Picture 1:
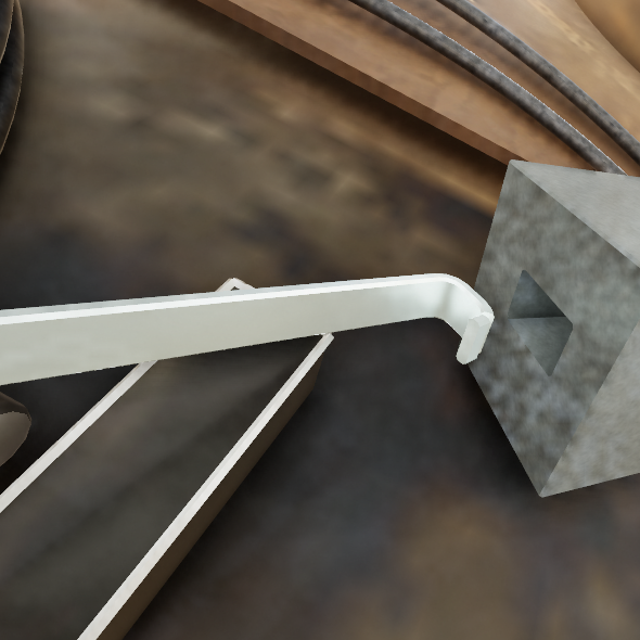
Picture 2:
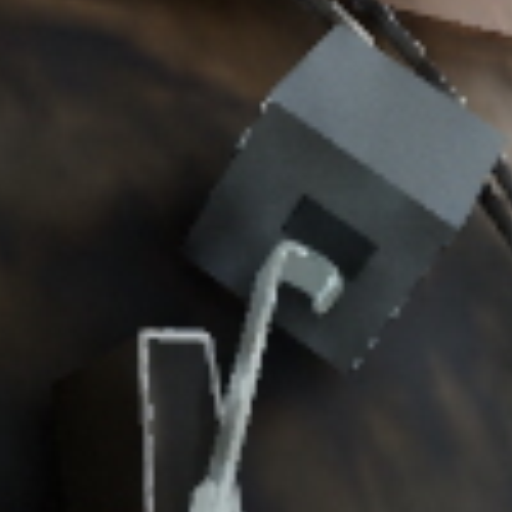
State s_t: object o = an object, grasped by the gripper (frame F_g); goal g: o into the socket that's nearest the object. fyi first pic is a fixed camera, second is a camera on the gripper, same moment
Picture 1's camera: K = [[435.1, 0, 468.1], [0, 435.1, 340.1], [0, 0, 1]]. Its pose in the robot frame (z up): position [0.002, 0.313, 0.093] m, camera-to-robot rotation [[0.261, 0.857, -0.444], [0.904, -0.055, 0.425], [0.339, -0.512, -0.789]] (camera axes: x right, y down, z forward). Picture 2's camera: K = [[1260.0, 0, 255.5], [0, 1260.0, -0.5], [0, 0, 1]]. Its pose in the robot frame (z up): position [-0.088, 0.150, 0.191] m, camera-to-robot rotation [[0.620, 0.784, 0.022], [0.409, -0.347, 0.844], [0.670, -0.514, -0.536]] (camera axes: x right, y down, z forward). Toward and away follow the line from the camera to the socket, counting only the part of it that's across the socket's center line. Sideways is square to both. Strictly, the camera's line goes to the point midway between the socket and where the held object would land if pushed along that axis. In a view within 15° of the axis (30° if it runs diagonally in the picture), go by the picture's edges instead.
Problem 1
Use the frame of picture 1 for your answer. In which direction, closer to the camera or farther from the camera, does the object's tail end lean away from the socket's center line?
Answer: closer

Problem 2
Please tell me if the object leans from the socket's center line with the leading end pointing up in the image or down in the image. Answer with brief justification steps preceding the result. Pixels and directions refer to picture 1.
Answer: Leading end at (472, 313)
50 mm back along its center line: (102, 374)
If it were straight, that would be at (113, 325)
The difference has a component of 45.2 px down in the image
At about 8.77 px/mm, that's 45.2 / 8.77 = 5.2 mm
Its tail end leans asin(5.2 / 50) = 6° that way, so its leading end points up in the image
Answer: up

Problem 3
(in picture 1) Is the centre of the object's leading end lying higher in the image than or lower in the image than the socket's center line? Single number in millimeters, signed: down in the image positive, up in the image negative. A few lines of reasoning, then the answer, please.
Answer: Leading end at (472, 313), socket at (536, 321)
Gap along the axis ≈ 13.2 mm
Pushed straight in, it lands at (535, 311)
Its miss has a component of 9.9 px up in the image
Scale that way ≈ 5.34 px/mm
Offset = 9.9 / 5.34 = 1.9 mm
Answer: -1.9
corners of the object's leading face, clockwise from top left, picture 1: (459, 274), (501, 313), (485, 353), (446, 313)
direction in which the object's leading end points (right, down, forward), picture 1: [0.76, -0.16, 0.62]
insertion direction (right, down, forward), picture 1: [0.90, -0.06, 0.43]
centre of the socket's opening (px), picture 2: (328, 238)
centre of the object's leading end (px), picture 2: (303, 264)
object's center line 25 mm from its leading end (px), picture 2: (285, 349)
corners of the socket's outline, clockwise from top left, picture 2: (303, 192), (379, 246), (352, 283), (279, 231)
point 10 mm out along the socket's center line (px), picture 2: (310, 264)
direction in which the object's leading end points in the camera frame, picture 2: [0.16, -0.43, 0.89]
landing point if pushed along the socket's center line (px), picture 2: (327, 230)

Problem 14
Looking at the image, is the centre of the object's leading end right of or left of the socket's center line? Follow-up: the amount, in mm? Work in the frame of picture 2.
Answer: 1.1 mm left

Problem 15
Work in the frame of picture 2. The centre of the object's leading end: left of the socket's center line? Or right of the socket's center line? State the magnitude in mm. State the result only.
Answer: 1.1 mm left

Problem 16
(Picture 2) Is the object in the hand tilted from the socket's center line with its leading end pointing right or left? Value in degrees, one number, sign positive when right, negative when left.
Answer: -15
